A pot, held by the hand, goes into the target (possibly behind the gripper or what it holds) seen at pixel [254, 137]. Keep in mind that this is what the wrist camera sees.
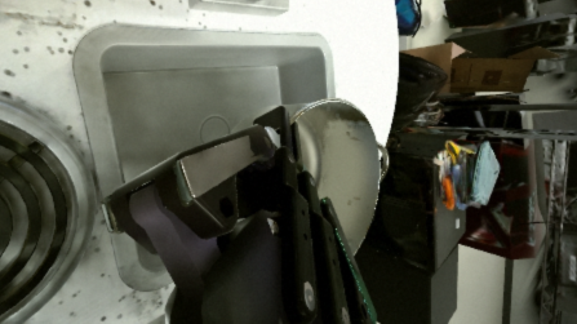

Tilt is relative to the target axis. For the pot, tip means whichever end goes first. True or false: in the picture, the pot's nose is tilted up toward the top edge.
True
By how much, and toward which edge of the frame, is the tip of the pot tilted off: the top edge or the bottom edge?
3° toward the top edge
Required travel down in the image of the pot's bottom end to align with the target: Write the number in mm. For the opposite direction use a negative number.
-31
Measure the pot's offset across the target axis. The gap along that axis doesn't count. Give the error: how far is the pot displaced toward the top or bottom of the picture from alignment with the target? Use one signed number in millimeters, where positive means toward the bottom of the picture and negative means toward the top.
+31 mm
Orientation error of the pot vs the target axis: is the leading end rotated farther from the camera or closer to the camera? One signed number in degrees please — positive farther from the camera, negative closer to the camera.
1
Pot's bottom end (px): [268, 176]
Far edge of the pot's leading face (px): [309, 181]
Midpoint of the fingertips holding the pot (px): [274, 121]
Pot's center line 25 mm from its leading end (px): [290, 183]
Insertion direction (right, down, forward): [-0.63, -0.07, 0.77]
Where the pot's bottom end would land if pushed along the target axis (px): [250, 171]
